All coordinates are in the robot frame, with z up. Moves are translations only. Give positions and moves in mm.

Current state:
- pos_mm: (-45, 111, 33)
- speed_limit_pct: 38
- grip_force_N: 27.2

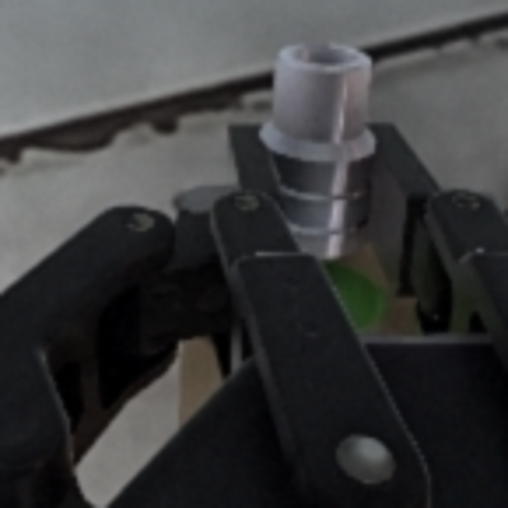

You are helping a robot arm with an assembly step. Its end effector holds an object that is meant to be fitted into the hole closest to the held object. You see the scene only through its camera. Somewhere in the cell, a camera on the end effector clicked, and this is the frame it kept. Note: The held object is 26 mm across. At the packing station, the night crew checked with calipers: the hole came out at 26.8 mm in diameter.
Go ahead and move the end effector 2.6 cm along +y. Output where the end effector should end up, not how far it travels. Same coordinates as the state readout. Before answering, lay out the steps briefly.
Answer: Now at (-45, 111, 33)
Move by (0, 26, 0)
x: -45 + 0 = -45
y: 111 + 26 = 137
z: 33 + 0 = 33
So: (-45, 137, 33)
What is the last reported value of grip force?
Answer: 27.2 N
